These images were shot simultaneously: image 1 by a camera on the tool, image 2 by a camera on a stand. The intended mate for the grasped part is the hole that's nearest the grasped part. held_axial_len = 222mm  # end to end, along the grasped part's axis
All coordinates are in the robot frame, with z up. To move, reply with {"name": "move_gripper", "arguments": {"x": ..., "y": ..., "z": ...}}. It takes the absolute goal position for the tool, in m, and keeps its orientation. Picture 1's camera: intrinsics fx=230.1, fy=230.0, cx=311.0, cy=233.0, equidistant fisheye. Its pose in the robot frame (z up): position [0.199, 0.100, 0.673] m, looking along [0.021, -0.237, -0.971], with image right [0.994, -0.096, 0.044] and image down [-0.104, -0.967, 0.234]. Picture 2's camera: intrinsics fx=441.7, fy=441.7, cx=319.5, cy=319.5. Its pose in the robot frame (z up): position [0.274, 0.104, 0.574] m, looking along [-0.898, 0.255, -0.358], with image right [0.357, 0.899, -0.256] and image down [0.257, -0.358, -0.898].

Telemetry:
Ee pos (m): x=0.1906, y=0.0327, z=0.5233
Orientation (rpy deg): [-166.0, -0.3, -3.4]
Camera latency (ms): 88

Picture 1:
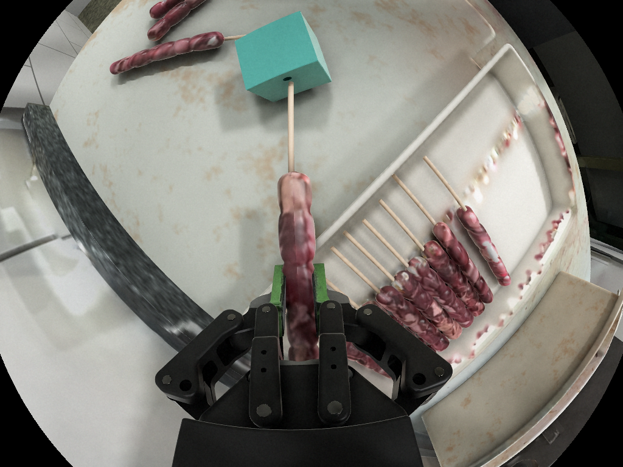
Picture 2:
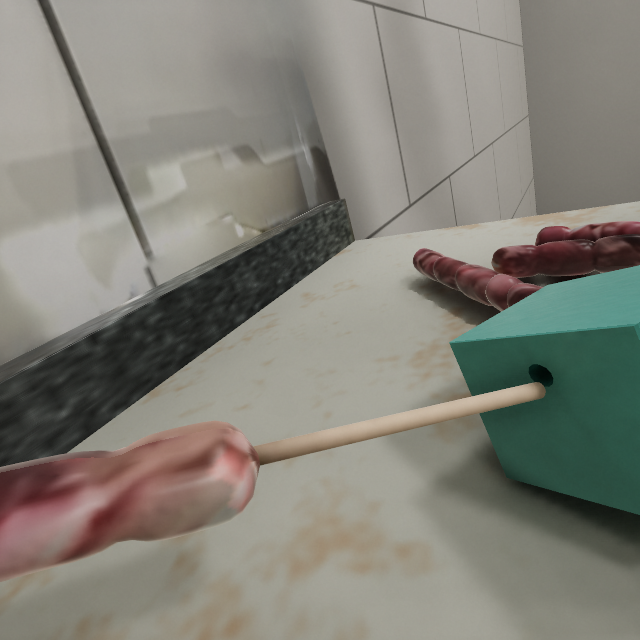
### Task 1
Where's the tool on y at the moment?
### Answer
0.0327 m
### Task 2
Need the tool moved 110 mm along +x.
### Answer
{"name": "move_gripper", "arguments": {"x": 0.3006, "y": 0.0327, "z": 0.5233}}
